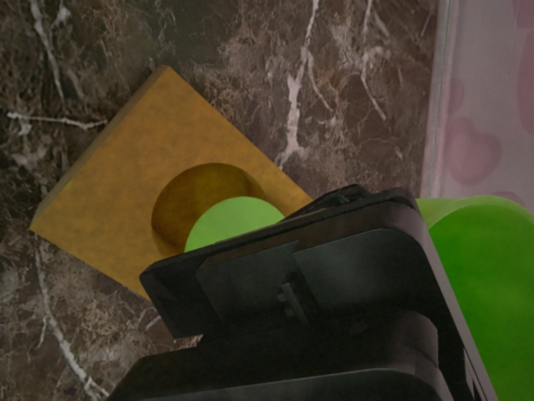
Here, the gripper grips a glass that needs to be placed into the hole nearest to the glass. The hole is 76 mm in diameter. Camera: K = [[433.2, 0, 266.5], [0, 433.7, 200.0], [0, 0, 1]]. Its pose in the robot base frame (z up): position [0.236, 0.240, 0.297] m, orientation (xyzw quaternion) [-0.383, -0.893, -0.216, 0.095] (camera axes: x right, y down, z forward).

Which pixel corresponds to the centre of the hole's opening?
x=212, y=221

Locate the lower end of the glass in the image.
x=242, y=257

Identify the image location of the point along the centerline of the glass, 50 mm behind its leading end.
x=282, y=271

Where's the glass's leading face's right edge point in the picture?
x=294, y=247

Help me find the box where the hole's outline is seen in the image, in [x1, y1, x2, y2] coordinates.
[151, 162, 268, 275]

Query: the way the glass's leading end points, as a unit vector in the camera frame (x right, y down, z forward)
[-0.46, -0.03, 0.89]

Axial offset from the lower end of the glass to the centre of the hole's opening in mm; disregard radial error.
20.1 mm

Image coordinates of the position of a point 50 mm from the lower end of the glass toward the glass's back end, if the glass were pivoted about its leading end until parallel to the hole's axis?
x=270, y=299

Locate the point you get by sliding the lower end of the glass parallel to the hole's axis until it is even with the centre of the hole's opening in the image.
x=234, y=244

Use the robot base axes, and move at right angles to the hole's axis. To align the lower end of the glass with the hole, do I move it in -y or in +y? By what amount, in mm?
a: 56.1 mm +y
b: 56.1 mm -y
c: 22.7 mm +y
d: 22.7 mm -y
d

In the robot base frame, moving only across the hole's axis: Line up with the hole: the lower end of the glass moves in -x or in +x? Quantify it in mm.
-x, 2.6 mm

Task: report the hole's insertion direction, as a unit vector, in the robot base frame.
[0.00, 0.00, -1.00]

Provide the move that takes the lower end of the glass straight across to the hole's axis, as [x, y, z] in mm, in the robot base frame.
[-2.6, -22.7, 0.0]

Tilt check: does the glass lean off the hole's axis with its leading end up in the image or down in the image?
down

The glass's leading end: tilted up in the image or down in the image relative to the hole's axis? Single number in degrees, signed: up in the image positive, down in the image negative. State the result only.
-16

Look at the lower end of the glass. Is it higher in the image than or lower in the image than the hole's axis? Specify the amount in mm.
lower, 18.4 mm

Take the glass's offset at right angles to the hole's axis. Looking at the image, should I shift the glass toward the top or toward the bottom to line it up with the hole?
Shift it toward the top of the image.

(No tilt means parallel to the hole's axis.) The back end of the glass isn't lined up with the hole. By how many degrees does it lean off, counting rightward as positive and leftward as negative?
+9°
